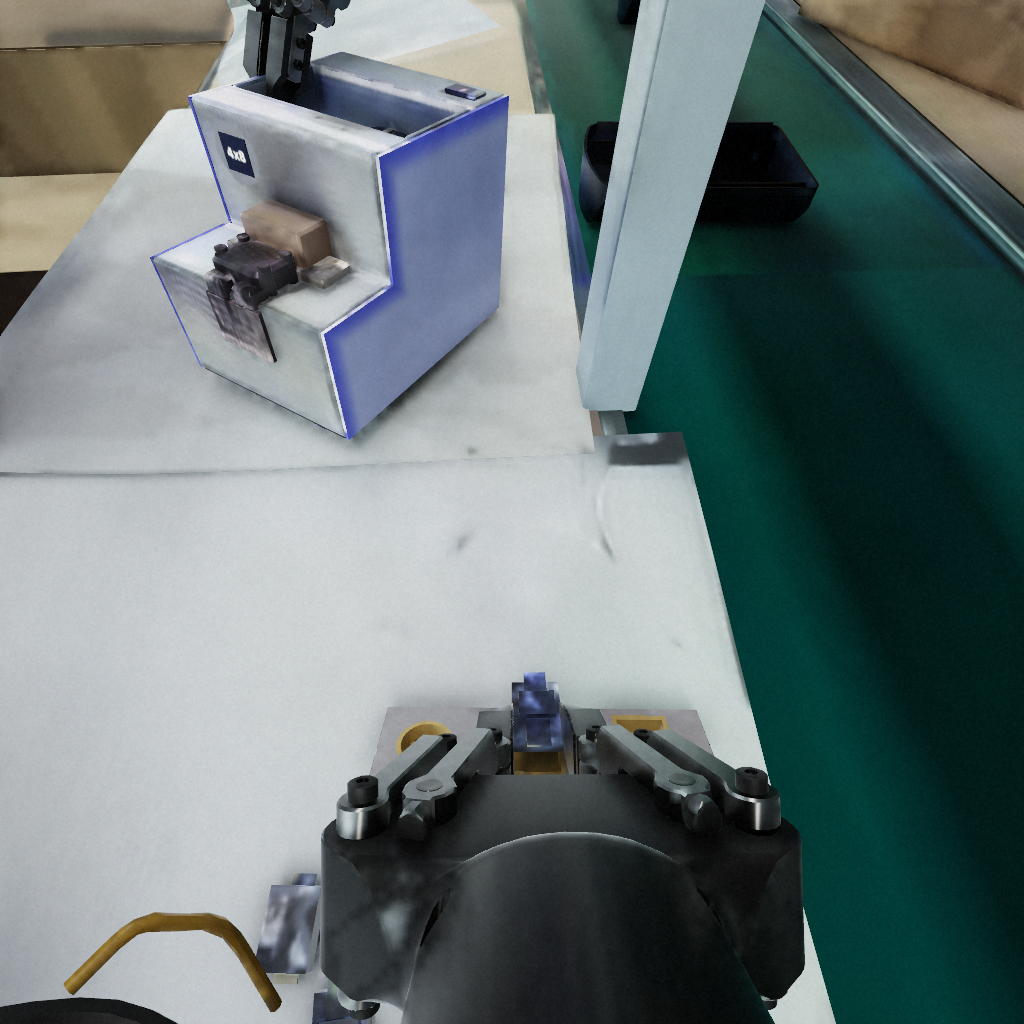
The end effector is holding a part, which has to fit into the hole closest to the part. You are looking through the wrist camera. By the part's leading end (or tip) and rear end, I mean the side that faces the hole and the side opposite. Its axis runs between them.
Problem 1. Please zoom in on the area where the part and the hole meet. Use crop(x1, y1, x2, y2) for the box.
crop(480, 660, 620, 800)
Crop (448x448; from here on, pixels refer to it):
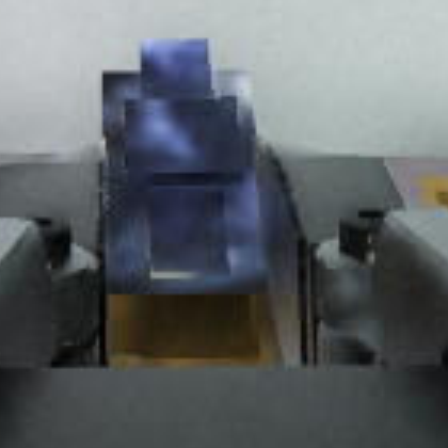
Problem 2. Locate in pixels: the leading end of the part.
[178, 201]
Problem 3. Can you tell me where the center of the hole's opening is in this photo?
[176, 268]
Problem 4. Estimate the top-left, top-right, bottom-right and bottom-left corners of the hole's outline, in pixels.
[100, 187], [245, 188], [260, 357], [98, 356]
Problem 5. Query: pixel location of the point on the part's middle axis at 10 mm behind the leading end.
[181, 148]
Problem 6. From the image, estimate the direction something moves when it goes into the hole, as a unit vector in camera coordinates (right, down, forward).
[-0.01, 0.90, 0.44]
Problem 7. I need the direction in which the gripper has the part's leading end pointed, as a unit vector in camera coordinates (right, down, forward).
[-0.01, 0.85, 0.53]
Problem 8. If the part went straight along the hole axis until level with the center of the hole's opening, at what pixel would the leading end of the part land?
[176, 283]
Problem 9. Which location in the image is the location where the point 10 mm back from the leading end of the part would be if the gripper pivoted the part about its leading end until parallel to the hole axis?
[180, 141]
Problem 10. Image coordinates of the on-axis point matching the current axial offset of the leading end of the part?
[178, 186]
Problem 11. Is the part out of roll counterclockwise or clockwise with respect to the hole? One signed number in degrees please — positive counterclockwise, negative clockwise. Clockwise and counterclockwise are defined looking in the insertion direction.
2
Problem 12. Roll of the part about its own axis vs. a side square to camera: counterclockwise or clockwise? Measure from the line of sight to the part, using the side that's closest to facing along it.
Counterclockwise
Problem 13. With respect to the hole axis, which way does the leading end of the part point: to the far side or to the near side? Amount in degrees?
6 deg to the far side
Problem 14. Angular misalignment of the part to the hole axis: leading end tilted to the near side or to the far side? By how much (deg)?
6 deg to the far side
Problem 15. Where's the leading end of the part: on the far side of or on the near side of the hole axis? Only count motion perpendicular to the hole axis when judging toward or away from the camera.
Near side
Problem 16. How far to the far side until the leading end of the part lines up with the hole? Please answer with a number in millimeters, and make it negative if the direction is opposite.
2.4
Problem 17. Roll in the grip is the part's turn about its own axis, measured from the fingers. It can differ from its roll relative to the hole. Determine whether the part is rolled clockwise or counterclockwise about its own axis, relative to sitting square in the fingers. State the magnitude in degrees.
1 deg counterclockwise
